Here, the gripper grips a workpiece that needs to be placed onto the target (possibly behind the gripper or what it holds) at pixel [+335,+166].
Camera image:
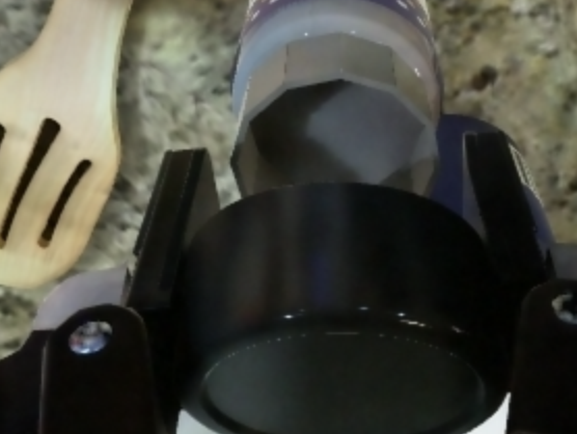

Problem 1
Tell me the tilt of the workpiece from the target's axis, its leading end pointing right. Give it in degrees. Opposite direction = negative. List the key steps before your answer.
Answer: Leading end at (336, 266)
20 mm back along its center line: (340, 394)
If it were straight, that would be at (337, 368)
The difference has a component of 2.9 px right
At about 7.59 px/mm, that's 2.9 / 7.59 = 0.4 mm
Its rear end leans asin(0.4 / 20) = 1° that way, so its leading end points left
=> -1
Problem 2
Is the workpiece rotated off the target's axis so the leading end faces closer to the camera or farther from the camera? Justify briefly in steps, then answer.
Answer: If it were straight, the workpiece would be seen about 41° from end-on
It's seen about 58° from end-on
Its rear end leans 58 - 41 = 17° farther from the camera, so its leading end points closer to the camera
=> Closer
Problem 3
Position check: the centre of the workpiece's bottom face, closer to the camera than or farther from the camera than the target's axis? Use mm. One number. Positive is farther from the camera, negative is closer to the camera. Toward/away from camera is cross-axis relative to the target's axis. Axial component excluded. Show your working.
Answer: Leading end at (336, 266), target at (335, 166)
Gap along the axis ≈ 30.7 mm
Pushed straight on, it lands at (336, 155)
Its miss has a component of 10.4 px closer to the camera
Scale that way ≈ 4.51 px/mm
Offset = 10.4 / 4.51 = 2.3 mm
=> -2.3
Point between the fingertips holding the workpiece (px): (338, 180)
